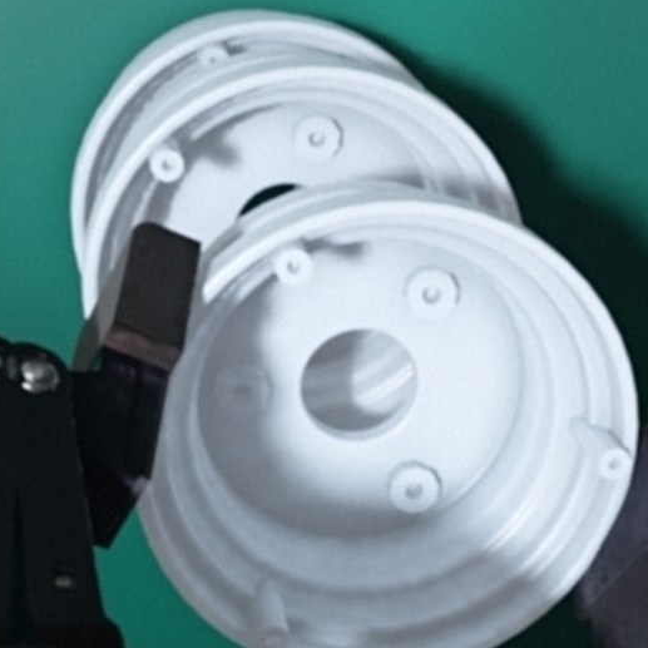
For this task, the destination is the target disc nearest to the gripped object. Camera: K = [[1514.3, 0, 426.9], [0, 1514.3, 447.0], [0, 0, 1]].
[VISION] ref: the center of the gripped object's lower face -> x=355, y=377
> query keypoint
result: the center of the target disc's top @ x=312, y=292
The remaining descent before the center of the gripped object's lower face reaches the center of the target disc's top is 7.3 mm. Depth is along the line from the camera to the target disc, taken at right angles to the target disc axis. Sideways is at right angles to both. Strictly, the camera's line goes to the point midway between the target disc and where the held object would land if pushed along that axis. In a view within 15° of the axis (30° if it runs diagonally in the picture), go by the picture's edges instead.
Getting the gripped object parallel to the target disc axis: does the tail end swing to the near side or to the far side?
far side
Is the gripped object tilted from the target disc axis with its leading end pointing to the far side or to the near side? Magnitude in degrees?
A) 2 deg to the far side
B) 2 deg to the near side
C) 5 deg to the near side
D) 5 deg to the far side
D
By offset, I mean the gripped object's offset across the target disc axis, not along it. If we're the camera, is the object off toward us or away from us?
away from us
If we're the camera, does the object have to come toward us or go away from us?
toward us
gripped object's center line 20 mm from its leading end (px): x=381, y=432
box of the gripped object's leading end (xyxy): [154, 179, 548, 556]
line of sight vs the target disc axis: 23 deg
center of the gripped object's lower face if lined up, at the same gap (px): x=322, y=312
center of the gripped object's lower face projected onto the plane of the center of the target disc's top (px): x=345, y=355
